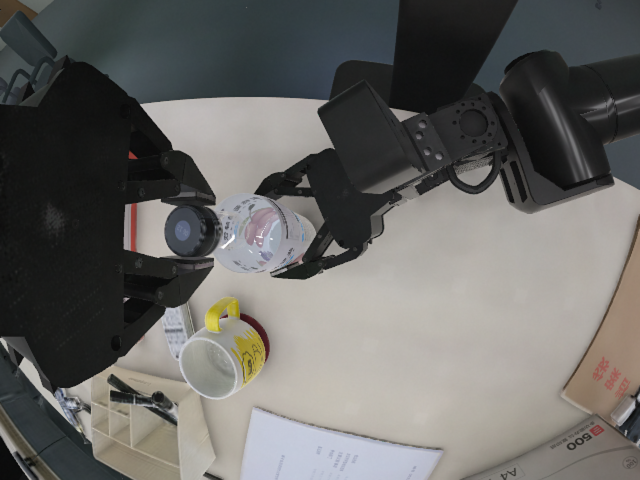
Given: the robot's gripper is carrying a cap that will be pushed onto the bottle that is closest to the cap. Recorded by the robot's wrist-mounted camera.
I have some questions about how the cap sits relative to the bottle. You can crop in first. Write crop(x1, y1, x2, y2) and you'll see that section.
crop(160, 180, 260, 280)
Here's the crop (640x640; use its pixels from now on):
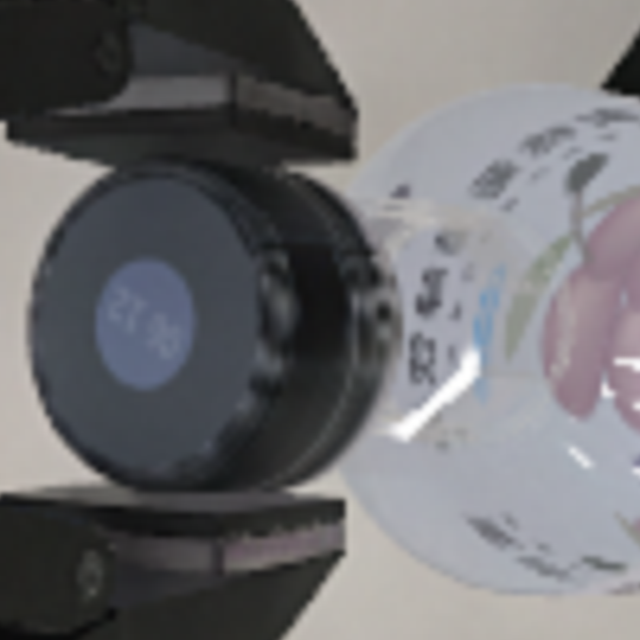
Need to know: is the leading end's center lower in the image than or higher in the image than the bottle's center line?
Lower
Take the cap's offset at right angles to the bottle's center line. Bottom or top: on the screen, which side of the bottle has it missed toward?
bottom
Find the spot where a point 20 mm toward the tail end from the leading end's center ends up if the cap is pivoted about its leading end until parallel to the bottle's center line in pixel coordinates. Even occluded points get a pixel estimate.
[147, 317]
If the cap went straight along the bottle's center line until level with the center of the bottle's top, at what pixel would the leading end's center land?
[338, 337]
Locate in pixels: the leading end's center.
[266, 330]
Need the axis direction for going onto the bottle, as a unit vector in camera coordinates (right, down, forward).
[0.16, 0.03, 0.99]
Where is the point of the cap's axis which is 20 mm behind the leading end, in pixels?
[146, 322]
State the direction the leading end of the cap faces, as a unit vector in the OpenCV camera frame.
[0.16, 0.01, 0.99]
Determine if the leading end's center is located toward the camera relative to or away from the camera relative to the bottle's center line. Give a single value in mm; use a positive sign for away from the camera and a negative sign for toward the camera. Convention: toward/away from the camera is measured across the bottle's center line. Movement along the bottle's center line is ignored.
4
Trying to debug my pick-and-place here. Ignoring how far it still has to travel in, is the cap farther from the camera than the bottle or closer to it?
Farther
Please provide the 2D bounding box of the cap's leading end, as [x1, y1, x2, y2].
[140, 169, 405, 492]
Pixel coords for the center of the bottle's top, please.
[376, 314]
